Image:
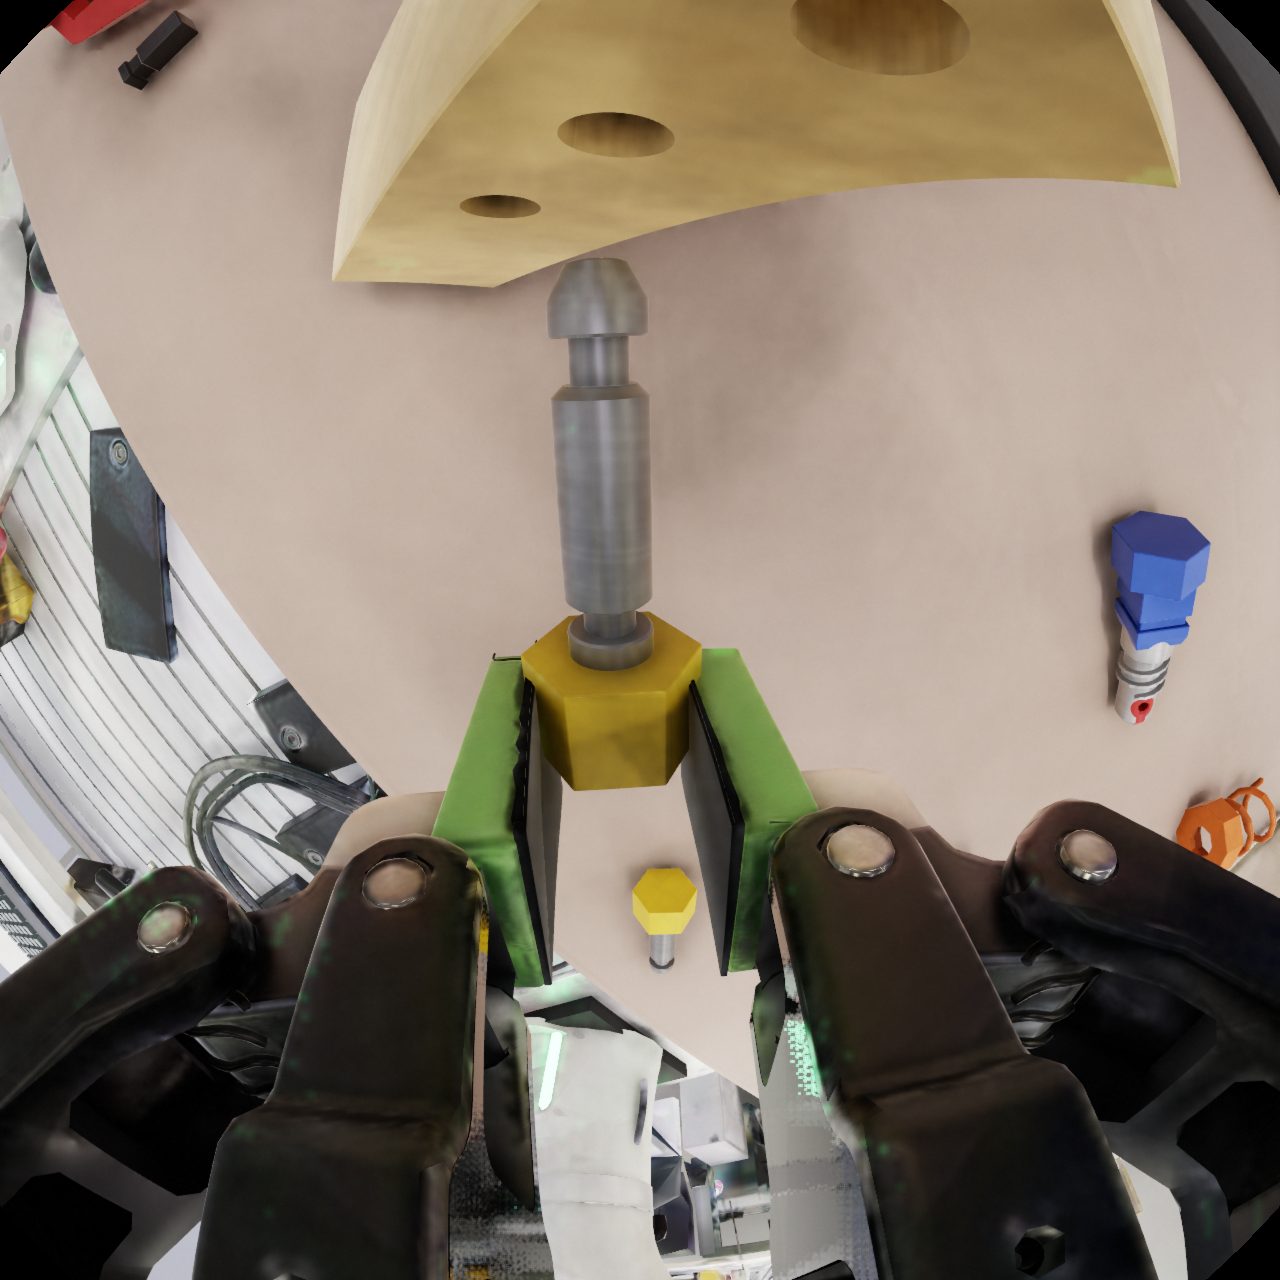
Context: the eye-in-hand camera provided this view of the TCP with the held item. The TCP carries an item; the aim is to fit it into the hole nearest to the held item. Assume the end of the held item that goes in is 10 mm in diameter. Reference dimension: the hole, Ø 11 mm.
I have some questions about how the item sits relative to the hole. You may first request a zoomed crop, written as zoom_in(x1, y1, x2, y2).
zoom_in(330, 100, 950, 720)
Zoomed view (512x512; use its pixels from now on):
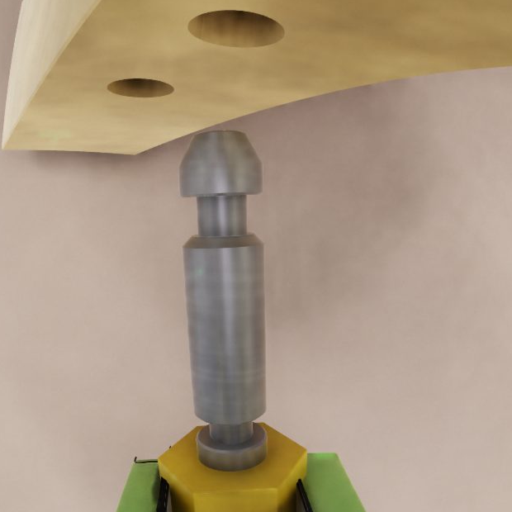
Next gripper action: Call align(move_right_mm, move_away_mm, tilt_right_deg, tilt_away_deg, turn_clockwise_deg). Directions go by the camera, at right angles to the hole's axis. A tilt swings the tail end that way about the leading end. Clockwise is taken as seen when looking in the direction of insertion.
align(0.7, -2.8, -6, -5, 0)
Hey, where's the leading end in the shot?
(219, 133)
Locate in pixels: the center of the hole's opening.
(236, 30)
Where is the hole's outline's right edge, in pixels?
(284, 35)
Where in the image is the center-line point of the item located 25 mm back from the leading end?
(226, 330)
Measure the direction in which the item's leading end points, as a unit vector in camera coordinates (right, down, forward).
[-0.02, -0.87, -0.49]
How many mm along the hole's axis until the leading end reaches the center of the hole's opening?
12.9 mm
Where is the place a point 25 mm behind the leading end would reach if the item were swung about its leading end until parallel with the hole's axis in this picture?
(204, 335)
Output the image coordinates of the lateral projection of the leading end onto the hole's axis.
(226, 128)
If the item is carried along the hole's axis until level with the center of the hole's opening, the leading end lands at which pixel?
(229, 38)
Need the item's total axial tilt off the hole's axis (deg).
8
